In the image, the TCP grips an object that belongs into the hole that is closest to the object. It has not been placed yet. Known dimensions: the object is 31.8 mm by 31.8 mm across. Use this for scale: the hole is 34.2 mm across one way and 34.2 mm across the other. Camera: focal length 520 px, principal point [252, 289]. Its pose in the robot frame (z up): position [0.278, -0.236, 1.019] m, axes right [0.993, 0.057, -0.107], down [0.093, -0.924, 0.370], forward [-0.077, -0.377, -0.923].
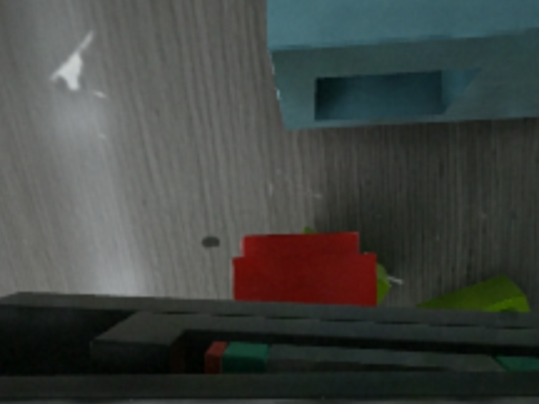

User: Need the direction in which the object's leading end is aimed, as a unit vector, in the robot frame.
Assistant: [-0.12, 0.94, -0.32]
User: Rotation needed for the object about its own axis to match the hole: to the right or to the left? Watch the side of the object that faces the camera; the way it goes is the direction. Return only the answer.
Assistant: Left
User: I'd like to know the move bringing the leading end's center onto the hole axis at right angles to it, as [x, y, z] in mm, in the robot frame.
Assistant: [22.4, 2.3, -0.8]
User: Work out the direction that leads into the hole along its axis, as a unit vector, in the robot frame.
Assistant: [-0.11, 0.94, -0.32]
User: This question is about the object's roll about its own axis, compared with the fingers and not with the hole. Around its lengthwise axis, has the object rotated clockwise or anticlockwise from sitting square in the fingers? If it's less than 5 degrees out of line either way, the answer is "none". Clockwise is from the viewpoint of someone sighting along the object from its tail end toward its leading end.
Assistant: Clockwise
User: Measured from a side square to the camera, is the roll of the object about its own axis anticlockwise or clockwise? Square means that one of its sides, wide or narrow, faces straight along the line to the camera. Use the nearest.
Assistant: Clockwise
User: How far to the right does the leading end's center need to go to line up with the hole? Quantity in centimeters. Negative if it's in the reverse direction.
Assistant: 2.2
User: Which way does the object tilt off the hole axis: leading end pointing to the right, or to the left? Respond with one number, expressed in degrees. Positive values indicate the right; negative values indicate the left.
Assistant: -1
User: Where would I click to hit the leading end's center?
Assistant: [295, 236]
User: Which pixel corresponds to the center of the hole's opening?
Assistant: [386, 98]
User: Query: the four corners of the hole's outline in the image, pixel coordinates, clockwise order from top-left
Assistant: [315, 78], [483, 67], [442, 114], [315, 121]
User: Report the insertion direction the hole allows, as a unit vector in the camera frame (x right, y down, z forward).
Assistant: [-0.02, -1.00, -0.05]
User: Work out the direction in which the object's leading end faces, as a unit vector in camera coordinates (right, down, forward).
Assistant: [-0.03, -1.00, -0.05]
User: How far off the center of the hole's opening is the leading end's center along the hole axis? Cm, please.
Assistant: 3.3 cm
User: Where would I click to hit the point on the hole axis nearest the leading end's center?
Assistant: [387, 234]
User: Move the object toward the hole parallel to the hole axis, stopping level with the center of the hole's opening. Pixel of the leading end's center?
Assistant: [292, 102]
